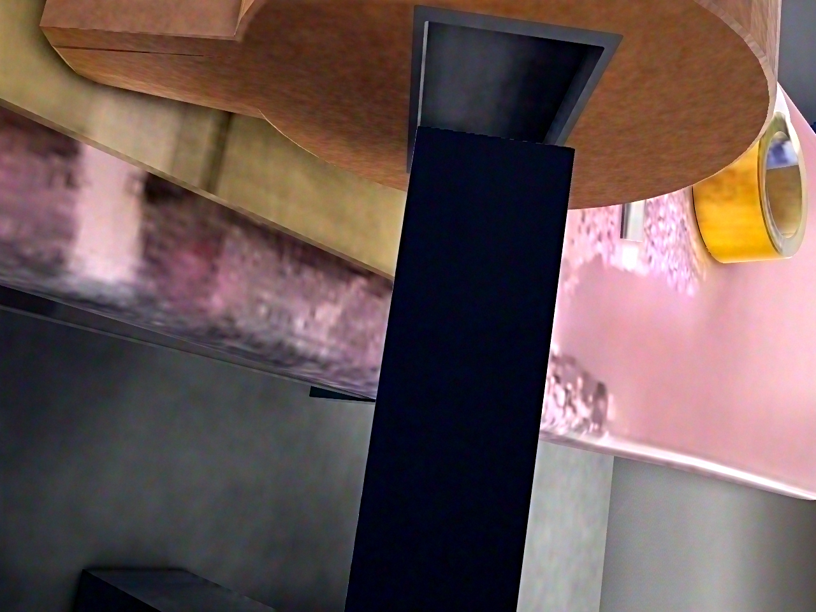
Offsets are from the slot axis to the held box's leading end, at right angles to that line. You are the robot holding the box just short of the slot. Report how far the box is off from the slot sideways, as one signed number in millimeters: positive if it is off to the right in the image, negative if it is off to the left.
-0.8 mm
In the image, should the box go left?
No
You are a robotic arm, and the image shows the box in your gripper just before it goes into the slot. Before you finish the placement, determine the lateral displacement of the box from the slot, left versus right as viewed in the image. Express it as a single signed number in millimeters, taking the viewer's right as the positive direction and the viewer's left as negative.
-0.8 mm
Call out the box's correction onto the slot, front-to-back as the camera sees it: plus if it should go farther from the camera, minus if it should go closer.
-6.1 mm
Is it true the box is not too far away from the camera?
No
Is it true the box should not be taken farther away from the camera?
Yes
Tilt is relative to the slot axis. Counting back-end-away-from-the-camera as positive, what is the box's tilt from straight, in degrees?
6 degrees
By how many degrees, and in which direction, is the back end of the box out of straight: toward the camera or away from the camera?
6°, away from the camera
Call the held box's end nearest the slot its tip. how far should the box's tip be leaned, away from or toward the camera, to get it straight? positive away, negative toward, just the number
+6°
